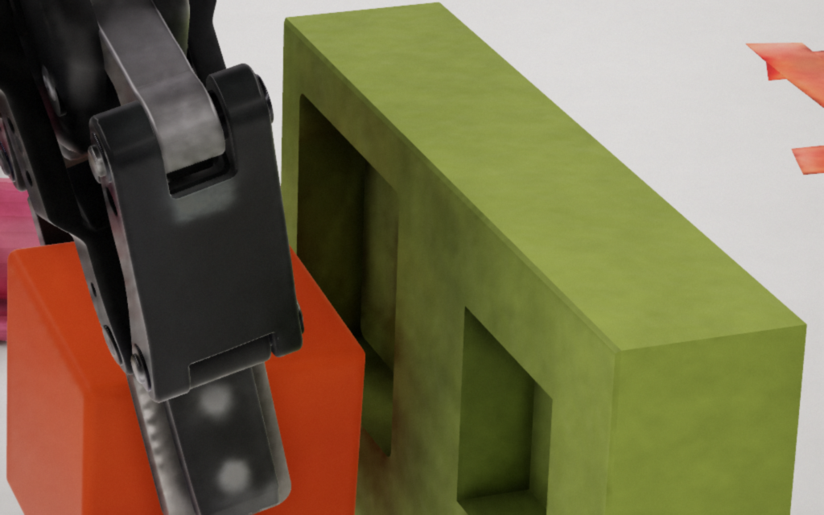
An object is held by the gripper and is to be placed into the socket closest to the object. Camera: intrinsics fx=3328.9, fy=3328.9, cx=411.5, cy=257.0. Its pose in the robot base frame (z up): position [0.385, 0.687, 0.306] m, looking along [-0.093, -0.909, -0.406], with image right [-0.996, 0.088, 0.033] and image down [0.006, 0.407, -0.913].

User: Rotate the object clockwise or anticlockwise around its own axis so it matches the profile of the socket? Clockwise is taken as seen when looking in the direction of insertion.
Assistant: Anticlockwise

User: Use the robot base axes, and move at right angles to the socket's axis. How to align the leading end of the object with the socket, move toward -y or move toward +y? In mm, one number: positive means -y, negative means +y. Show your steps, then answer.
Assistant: Move toward the bottom of the picture ≈ -21.7 mm, along [-0.13, 0.43, -0.89]
Move away from the viewer ≈ -1.1 mm, along [0.25, -0.86, -0.45]
y: -21.7 × 0.43 + -1.1 × -0.86 = -8.4 mm
Final answer: 8.4

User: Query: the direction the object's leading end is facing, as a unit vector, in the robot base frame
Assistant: [-0.96, -0.29, 0.01]

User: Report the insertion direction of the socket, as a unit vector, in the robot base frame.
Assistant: [-0.96, -0.28, 0.00]

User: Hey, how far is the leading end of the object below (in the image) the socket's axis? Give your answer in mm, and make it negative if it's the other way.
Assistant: 21.7

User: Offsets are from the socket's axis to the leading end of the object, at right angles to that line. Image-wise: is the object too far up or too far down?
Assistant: Too far down

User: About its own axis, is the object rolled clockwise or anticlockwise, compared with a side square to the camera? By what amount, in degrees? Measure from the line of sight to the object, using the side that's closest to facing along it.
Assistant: 34° clockwise

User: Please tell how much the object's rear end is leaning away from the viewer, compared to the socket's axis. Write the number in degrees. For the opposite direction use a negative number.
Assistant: 0

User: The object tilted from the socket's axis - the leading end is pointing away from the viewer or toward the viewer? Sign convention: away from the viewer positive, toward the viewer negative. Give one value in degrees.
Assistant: 0

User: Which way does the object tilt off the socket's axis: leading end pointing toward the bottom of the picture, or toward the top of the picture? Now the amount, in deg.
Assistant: 1° up

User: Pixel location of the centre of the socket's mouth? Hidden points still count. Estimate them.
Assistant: (344, 272)

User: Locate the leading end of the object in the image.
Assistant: (311, 398)

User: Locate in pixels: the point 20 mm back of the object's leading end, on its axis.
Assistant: (205, 415)

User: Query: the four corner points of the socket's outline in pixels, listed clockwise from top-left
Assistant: (299, 90), (399, 194), (390, 461), (294, 342)

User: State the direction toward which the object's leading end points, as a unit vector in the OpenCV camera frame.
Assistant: [0.93, -0.13, 0.35]

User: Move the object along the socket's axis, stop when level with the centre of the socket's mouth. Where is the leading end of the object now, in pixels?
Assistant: (358, 391)

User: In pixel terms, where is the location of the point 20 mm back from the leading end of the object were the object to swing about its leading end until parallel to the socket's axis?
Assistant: (205, 413)

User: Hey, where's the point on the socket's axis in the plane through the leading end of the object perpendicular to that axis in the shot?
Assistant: (297, 278)
